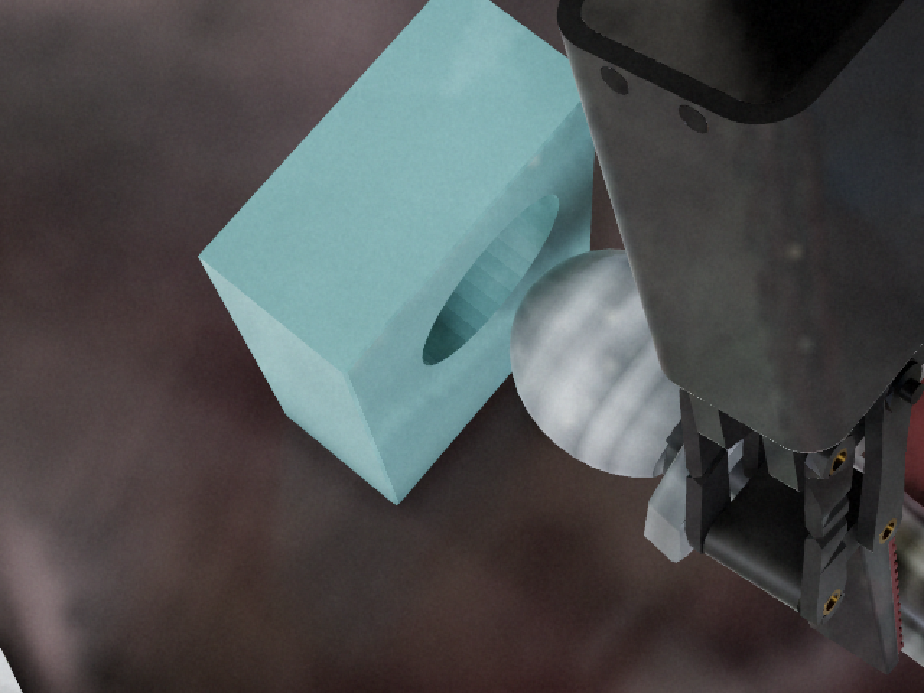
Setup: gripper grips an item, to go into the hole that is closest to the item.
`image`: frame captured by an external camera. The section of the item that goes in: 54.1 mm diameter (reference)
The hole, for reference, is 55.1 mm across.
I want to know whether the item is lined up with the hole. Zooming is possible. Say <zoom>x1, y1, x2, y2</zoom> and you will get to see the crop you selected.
<zoom>400, 70, 780, 450</zoom>
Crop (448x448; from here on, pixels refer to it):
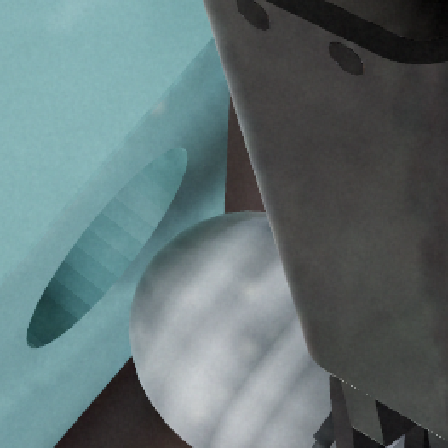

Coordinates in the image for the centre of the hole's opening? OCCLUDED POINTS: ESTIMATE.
[108, 249]

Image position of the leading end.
[156, 258]

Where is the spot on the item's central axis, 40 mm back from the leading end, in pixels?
[300, 370]

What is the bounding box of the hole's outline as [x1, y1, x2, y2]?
[26, 148, 187, 348]

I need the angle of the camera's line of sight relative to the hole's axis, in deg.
77 degrees

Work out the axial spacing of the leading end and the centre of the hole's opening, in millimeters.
10 mm

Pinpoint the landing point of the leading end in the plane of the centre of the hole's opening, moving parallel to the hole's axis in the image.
[119, 229]

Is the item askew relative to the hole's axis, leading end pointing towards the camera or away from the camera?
Away

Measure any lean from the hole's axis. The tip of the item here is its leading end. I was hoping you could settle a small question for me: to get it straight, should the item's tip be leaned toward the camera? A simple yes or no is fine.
Yes

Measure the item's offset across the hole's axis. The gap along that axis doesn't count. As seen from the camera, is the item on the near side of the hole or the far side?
near

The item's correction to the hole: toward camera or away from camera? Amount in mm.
Away from camera, 3 mm.

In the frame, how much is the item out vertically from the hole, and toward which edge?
5 mm, toward the top edge
